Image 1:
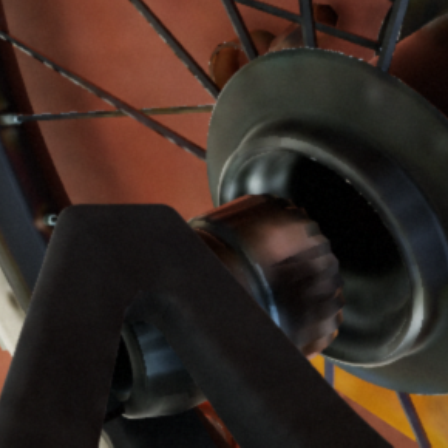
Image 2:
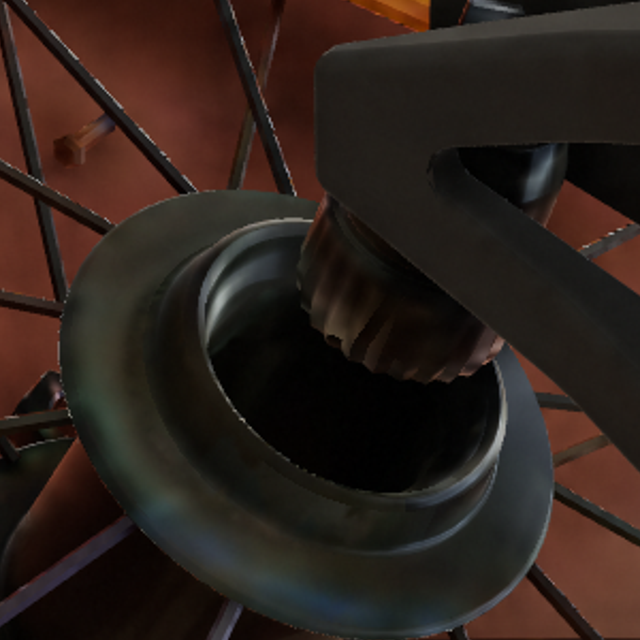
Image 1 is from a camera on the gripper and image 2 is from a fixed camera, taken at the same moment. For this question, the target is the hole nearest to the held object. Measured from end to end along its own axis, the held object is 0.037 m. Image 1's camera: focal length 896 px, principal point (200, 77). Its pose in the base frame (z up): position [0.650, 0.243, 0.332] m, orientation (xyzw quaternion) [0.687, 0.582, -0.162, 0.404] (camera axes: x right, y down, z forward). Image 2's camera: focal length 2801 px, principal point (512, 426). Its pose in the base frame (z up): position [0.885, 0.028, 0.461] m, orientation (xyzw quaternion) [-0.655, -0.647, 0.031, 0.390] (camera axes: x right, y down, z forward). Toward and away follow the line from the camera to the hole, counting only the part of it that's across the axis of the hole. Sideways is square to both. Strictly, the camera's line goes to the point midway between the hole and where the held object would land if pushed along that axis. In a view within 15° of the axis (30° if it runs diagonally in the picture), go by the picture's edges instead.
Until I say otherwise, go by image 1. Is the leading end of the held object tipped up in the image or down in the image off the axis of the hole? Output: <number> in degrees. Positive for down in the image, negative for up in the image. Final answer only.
12

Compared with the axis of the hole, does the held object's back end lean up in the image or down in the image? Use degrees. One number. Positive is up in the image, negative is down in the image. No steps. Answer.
12

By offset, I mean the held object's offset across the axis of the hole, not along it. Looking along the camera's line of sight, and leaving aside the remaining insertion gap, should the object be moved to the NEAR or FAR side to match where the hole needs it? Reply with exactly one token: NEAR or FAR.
FAR

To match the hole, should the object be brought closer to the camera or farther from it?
Farther
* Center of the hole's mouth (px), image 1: (308, 256)
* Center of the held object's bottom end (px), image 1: (292, 268)
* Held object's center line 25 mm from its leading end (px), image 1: (146, 332)
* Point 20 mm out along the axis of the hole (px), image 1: (216, 328)
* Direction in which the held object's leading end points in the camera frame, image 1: [0.80, -0.21, 0.56]
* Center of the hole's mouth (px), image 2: (351, 357)
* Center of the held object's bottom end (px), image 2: (396, 314)
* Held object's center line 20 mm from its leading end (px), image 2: (454, 174)
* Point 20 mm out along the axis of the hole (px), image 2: (434, 246)
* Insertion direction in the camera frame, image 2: [-0.46, 0.55, 0.69]
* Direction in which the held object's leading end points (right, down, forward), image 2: [-0.32, 0.69, 0.65]
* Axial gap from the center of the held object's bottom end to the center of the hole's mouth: 6 mm
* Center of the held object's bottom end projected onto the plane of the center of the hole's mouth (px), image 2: (371, 346)
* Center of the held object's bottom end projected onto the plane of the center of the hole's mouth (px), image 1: (318, 247)

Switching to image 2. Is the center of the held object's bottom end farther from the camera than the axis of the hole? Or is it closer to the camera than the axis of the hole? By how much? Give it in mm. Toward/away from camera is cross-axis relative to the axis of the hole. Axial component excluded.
Farther, 3 mm

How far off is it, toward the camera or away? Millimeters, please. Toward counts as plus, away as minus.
-3 mm

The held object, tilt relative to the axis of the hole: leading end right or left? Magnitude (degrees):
Right, 11°
